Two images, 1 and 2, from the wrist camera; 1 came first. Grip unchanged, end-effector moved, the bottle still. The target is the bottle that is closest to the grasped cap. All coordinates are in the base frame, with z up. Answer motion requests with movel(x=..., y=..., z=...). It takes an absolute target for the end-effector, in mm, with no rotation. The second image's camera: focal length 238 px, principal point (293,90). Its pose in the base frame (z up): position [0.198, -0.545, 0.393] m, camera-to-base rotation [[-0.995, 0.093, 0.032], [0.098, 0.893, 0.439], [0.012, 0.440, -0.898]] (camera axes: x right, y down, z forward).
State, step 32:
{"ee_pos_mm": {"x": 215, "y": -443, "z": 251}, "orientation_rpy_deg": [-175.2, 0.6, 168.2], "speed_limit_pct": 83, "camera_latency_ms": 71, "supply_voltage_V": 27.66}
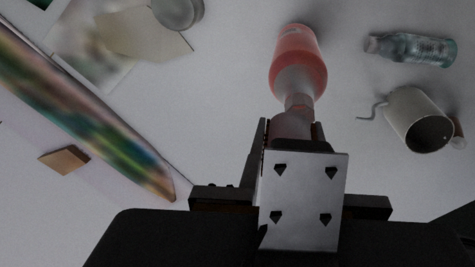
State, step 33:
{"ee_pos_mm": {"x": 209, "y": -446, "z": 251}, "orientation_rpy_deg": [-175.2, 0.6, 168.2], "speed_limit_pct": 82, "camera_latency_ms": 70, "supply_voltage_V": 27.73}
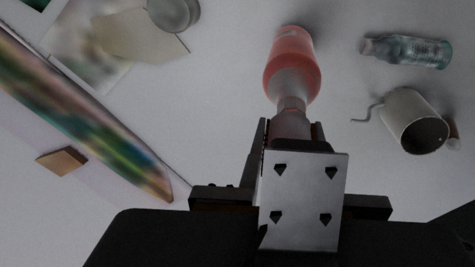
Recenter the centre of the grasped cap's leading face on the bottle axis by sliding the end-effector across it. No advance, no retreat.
movel(x=208, y=-443, z=251)
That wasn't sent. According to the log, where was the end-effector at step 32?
{"x": 215, "y": -443, "z": 251}
